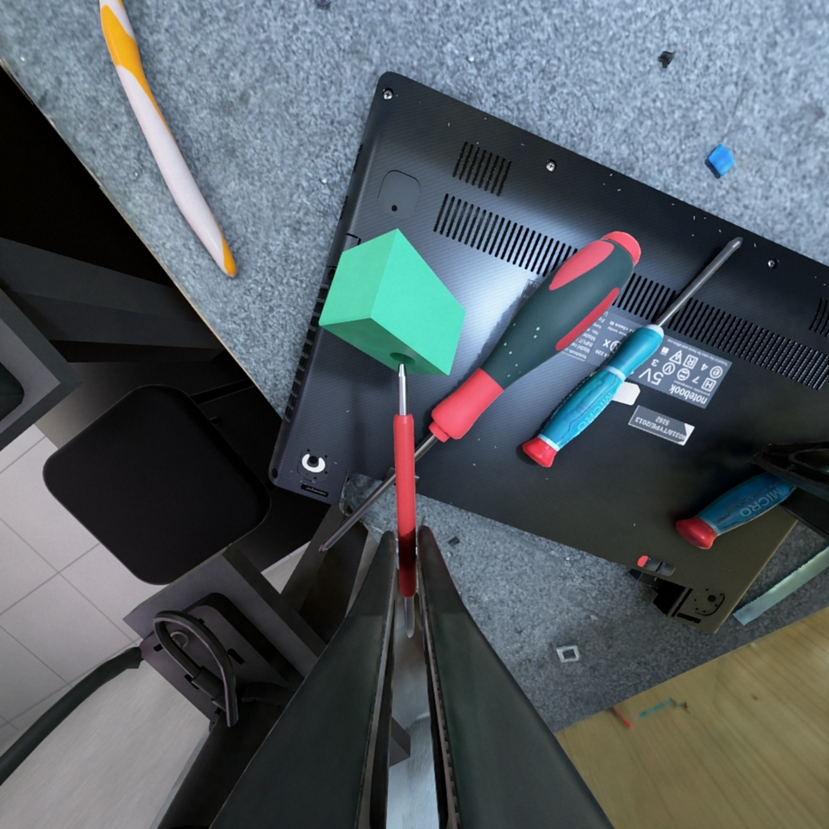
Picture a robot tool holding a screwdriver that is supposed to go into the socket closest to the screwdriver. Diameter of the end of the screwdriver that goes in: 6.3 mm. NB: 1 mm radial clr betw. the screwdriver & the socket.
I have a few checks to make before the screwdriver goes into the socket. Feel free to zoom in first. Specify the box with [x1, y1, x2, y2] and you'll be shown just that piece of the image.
[310, 330, 450, 470]
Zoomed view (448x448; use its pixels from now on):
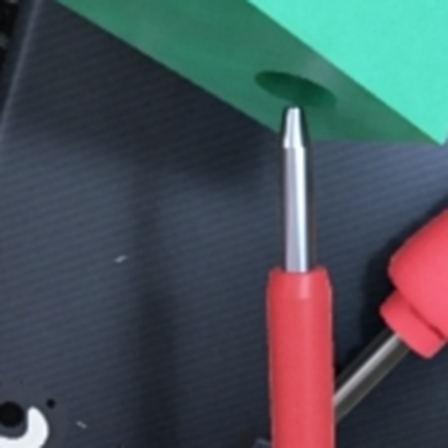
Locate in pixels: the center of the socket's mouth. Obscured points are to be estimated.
[295, 90]
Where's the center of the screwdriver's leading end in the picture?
[293, 106]
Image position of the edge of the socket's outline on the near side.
[299, 76]
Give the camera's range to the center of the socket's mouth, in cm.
8.6 cm
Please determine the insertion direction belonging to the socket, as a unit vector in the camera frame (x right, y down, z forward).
[0.27, -0.96, 0.13]
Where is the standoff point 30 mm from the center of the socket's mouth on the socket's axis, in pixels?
[207, 393]
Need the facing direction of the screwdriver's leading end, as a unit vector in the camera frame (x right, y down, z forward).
[-0.02, -0.99, -0.17]
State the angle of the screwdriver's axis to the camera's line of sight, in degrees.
89°
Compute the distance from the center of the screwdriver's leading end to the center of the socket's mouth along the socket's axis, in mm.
0.6 mm
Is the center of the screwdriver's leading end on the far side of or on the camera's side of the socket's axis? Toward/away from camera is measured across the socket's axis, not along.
far side
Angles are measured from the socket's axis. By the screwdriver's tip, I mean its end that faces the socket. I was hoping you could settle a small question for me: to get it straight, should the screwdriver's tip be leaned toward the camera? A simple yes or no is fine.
No
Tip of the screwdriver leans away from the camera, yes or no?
No
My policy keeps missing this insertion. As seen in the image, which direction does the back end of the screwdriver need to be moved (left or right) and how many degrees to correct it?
Left, 18 degrees
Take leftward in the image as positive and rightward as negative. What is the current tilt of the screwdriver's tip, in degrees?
18°
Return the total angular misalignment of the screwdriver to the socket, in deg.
24°
